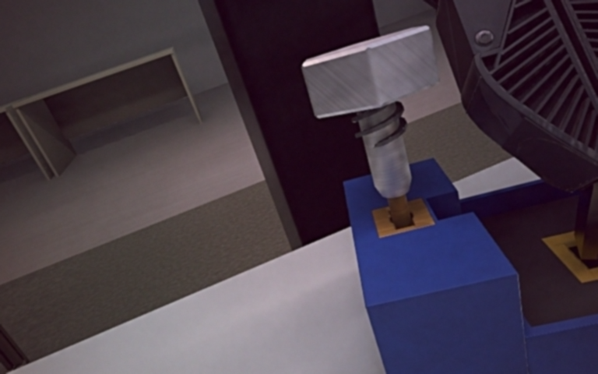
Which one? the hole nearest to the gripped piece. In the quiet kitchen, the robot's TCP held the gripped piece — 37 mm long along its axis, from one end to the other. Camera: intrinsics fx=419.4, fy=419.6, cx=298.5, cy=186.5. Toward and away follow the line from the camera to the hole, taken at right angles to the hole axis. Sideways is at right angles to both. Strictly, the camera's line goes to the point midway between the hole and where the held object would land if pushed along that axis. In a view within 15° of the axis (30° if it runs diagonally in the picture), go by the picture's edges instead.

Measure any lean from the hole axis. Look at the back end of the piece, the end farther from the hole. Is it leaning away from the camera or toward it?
Toward it
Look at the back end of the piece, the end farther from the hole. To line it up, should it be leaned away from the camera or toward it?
Away
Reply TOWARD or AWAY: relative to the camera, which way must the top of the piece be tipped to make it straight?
AWAY
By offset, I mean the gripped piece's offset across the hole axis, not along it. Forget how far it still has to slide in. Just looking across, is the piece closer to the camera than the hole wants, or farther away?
closer
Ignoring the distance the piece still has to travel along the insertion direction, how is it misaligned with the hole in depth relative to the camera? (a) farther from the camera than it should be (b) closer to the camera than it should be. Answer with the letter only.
b
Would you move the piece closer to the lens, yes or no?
No
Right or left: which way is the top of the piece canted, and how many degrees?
Right, 4 degrees
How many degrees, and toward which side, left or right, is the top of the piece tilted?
4 degrees, right
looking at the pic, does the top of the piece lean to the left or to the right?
right
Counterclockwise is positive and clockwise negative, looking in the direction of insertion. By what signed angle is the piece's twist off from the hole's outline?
-19°
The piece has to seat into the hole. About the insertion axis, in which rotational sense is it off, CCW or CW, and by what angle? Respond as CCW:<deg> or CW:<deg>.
CW:19
